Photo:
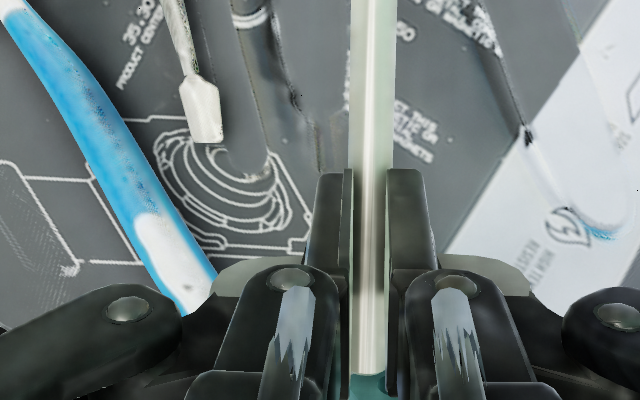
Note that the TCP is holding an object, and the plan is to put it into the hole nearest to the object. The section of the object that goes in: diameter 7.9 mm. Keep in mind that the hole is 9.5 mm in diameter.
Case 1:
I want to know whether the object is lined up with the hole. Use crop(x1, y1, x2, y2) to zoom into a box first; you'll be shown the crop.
crop(240, 180, 460, 400)
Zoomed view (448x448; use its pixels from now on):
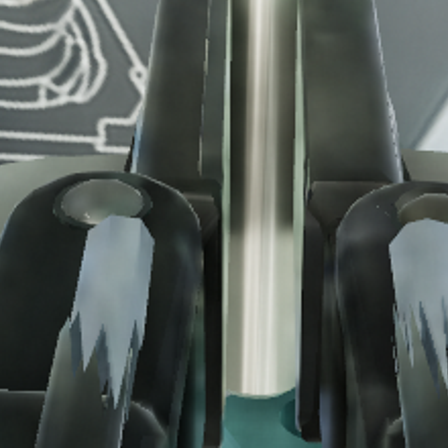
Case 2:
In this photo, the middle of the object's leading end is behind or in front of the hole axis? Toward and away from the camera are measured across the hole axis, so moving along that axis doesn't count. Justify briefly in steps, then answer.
Leading end at (255, 385), hole at (330, 418)
Gap along the axis ≈ 4.0 mm
Pushed straight in, it lands at (254, 424)
Its miss has a component of 10.3 px toward the viewer
Scale that way ≈ 5.36 px/mm
Offset = 10.3 / 5.36 = 1.9 mm
Answer: in front
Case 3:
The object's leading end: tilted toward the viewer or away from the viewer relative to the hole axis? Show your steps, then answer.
If it were straight, the object would be seen about 63° from end-on
It's seen about 68° from end-on
Its tail end leans 68 - 63 = 5° away from the viewer, so its leading end points toward the viewer
Answer: toward
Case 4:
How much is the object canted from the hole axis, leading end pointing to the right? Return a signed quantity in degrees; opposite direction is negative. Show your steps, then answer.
Leading end at (255, 385)
30 mm back along its center line: (263, 60)
If it were straight, that would be at (262, 67)
The difference has a component of 0.3 px to the left
At about 11.51 px/mm, that's 0.3 / 11.51 = 0.0 mm
Its tail end leans asin(0.0 / 30) = 0° that way
Answer: 0
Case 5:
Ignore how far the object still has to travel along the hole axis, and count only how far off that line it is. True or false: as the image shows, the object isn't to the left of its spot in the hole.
False
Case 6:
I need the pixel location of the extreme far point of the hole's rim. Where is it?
(329, 393)
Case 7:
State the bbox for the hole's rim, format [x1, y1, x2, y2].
[278, 393, 382, 444]
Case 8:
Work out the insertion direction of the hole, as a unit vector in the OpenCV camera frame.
[0.00, 0.97, 0.25]
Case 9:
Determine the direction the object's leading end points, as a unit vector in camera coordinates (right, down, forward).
[-0.01, 0.99, 0.15]
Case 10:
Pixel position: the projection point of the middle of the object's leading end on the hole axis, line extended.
(331, 379)
